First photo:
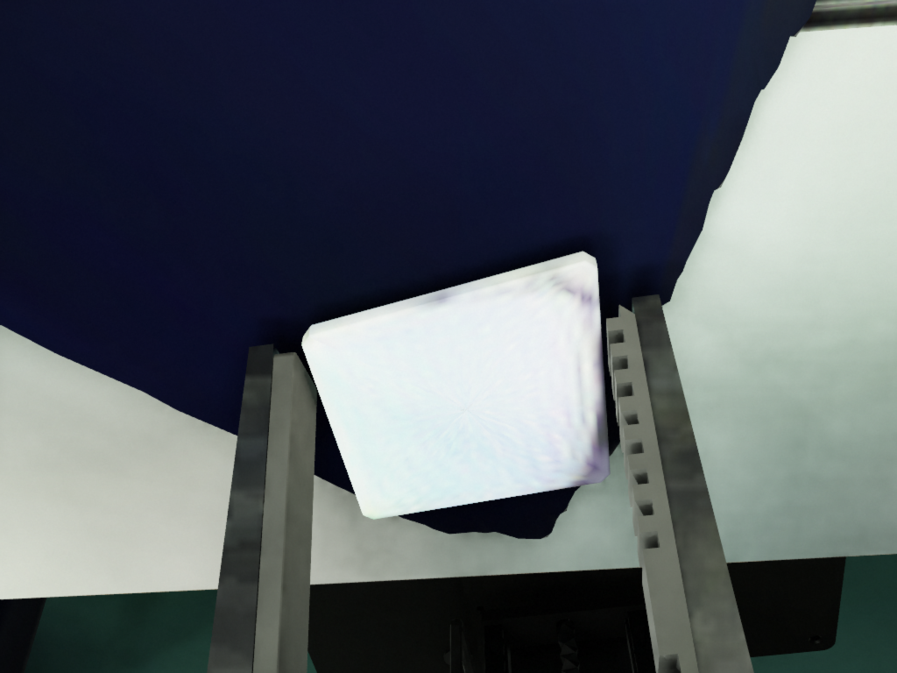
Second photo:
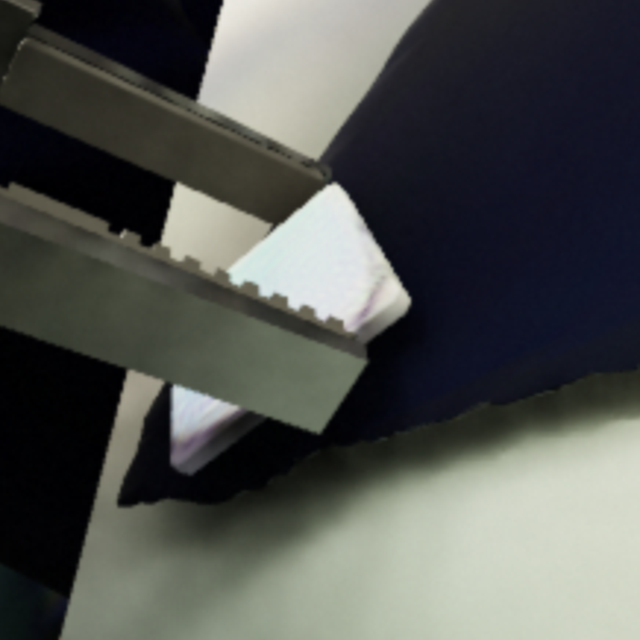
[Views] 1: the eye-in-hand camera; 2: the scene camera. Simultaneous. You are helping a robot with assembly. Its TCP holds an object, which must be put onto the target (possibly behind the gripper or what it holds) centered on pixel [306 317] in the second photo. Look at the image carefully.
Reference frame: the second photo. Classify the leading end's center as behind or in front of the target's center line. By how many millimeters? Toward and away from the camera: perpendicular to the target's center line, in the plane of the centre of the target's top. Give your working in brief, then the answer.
The second photo: leading end at (282, 316), target at (306, 317)
The first photo: leading end at (467, 391), target at (461, 367)
Let g be the gap along the axis, d the offset away from the second photo's camera, and s the offset downward in the second photo
s ≈ 2.3 mm
In the second photo it looks 2.8 mm out along the axis: 0.89 g + 0.46 d = 2.8
In the first photo it looks 0.9 mm across the axis (right is positive): -0.86 d + 0.52 s = 0.9
Solving: g = 3.0 mm, d = 0.3 mm
So: Behind, 0.3 mm

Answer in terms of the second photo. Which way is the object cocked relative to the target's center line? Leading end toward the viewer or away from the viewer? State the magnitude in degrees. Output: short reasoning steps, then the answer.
If it were straight, the object would be seen about 63° from end-on
It's seen about 63° from end-on
Its back end leans 63 - 63 = 0°
So: 0°

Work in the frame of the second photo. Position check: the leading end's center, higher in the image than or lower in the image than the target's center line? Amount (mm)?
Lower, 2.3 mm
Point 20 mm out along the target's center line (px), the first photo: (462, 462)
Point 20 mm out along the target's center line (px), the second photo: (216, 237)
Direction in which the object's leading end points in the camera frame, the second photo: [0.64, 0.66, 0.39]
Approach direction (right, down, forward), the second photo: [0.63, 0.67, 0.39]
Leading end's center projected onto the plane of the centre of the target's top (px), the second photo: (295, 328)
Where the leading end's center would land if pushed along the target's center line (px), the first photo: (467, 378)
